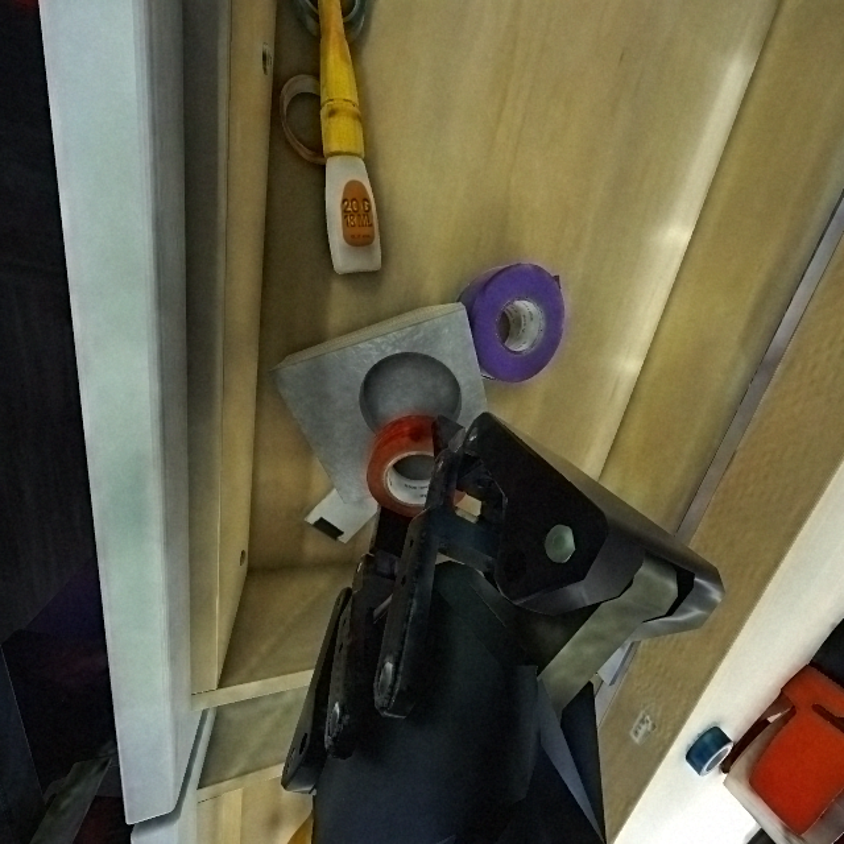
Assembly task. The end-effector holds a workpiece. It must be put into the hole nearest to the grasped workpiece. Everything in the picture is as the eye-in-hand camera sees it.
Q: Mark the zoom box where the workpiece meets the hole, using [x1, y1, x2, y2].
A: [300, 280, 600, 580]
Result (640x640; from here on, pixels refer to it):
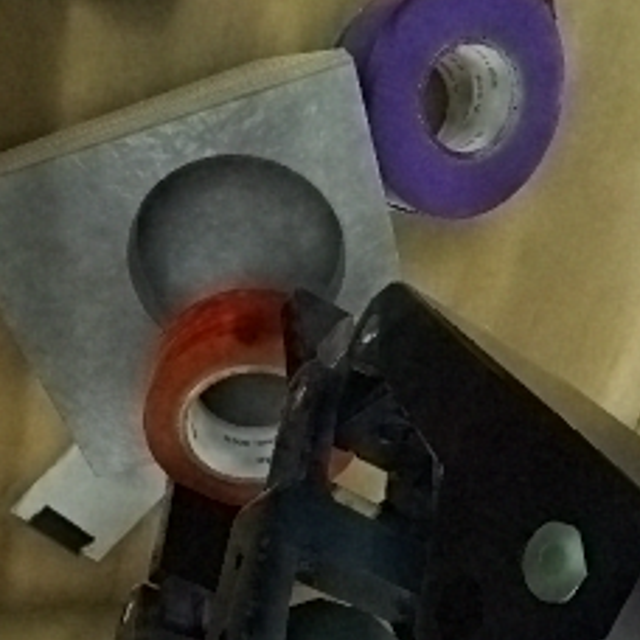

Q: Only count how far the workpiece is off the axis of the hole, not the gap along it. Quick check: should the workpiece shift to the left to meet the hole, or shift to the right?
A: It should shift to the left.

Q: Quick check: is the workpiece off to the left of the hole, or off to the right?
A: It's off to the right.

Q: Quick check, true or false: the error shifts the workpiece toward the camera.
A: False

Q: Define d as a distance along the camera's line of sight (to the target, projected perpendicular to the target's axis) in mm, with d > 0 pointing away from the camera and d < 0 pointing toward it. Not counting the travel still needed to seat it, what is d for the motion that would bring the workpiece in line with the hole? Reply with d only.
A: -29

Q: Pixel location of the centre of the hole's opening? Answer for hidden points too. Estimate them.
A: (235, 264)

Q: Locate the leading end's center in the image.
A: (254, 377)

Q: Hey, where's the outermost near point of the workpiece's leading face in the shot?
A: (261, 286)

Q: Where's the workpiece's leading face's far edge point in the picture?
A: (249, 455)

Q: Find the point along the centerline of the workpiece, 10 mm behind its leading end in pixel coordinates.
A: (254, 402)

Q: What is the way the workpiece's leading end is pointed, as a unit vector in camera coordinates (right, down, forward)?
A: [0.00, -0.49, 0.87]

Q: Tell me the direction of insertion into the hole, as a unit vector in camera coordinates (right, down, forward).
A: [0.01, -0.47, 0.88]

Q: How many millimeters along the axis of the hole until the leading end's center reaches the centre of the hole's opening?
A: 5 mm

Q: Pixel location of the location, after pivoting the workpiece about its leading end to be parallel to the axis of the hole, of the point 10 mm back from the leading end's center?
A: (253, 401)

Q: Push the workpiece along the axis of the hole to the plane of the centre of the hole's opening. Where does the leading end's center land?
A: (254, 366)
